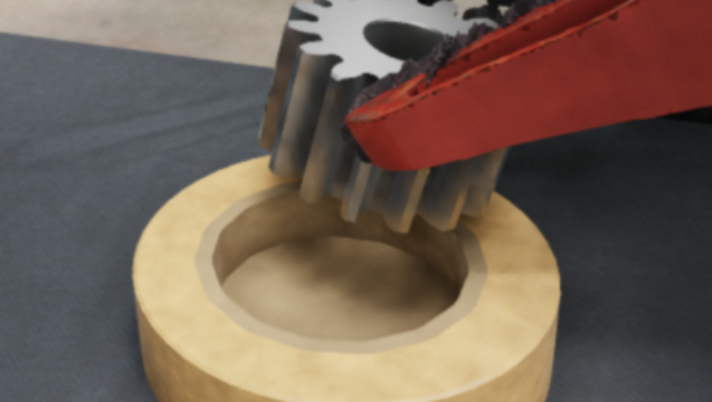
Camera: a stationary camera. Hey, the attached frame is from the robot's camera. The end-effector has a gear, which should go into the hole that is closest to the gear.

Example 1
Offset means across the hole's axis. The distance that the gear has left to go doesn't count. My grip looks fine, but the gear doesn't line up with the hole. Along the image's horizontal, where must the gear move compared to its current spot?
To the left of it.
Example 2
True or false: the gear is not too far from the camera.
False
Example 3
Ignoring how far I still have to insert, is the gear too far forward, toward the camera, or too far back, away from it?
It's too far back.
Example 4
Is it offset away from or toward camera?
Away
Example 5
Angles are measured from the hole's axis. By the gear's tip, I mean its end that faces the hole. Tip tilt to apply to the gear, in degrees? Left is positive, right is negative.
-13°
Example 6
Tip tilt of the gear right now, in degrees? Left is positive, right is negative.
+13°
